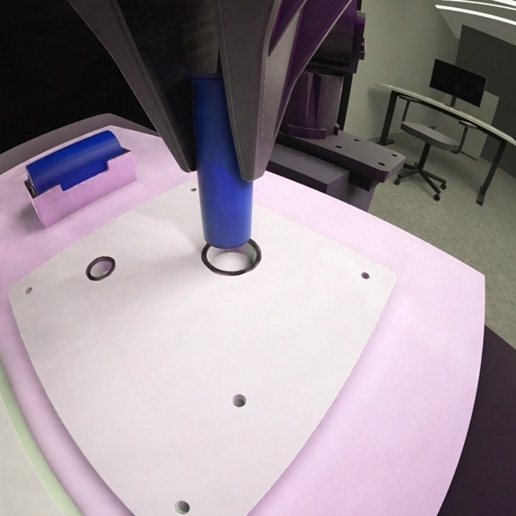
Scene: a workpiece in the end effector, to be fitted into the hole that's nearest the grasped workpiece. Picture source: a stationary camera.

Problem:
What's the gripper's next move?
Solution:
Shift the workpiece 1.3 mm right and 1.7 mm farther from the camera. Then slide it straight in.
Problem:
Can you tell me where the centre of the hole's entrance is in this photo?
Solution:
[231, 253]
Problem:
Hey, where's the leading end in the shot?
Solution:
[227, 234]
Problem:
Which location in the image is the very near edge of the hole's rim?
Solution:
[232, 271]
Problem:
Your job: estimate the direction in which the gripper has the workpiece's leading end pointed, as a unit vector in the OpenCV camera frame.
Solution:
[-0.04, 0.72, 0.70]
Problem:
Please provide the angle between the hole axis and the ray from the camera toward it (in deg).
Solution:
48°
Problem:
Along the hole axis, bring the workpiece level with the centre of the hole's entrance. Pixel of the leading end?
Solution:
[227, 256]
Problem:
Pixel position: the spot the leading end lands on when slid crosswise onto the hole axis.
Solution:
[231, 230]
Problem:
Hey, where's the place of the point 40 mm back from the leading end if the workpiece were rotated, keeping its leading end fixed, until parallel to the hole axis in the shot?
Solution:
[226, 111]
